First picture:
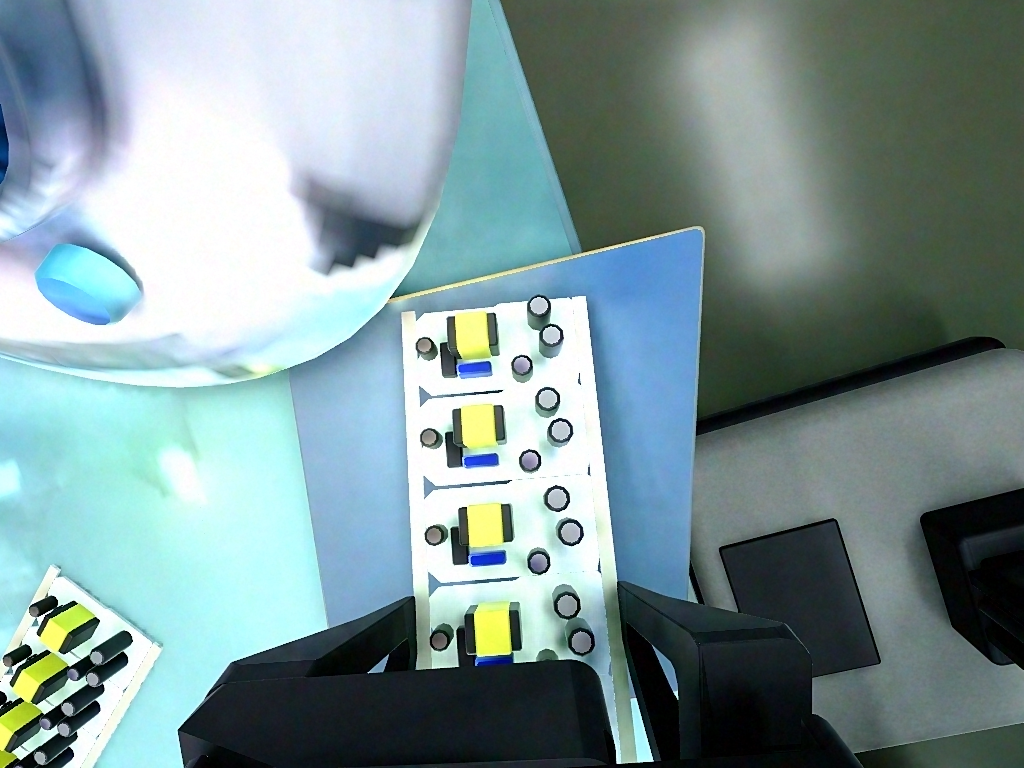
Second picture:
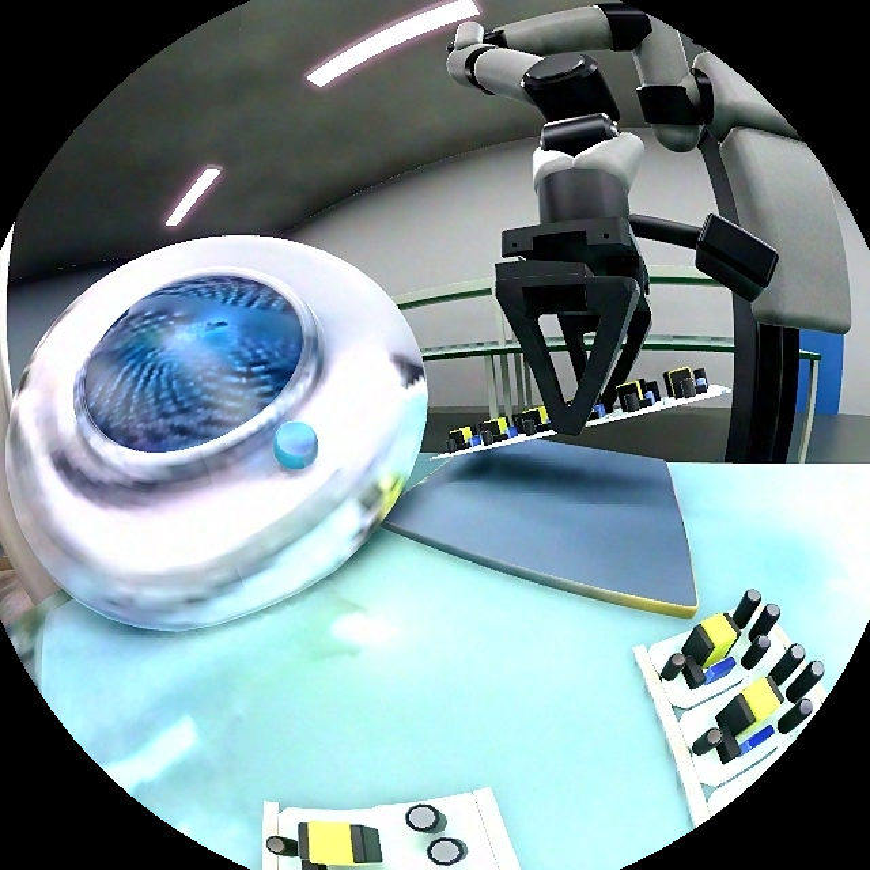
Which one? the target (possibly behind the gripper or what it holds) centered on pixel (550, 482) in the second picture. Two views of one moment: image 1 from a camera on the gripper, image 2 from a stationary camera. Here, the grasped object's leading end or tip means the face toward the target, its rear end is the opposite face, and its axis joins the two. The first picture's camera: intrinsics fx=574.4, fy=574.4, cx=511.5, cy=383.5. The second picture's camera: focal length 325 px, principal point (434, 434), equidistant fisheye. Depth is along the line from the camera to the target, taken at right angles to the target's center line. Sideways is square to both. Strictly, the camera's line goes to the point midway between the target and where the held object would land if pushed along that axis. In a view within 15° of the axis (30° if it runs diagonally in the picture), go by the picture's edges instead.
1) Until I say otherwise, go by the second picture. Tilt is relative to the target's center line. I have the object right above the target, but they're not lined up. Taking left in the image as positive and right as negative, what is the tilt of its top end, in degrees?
13°

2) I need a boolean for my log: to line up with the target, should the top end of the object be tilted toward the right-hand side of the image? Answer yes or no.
yes

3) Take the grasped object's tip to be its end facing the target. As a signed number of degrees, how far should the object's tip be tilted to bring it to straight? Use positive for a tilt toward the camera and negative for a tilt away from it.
-14°

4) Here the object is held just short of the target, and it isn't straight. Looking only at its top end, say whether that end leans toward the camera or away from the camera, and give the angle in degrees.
Away from the camera, 14°
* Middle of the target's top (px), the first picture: (505, 511)
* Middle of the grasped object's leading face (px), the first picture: (515, 584)
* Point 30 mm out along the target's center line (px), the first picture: (489, 541)
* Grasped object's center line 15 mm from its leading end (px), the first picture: (513, 591)
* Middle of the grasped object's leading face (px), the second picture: (572, 426)
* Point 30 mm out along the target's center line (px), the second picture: (549, 438)
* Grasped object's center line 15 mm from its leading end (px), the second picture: (566, 402)
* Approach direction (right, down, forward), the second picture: [0.14, 0.94, 0.30]
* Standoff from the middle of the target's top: 35.8 mm
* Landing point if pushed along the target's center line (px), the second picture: (571, 479)
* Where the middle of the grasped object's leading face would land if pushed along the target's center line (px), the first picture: (529, 541)
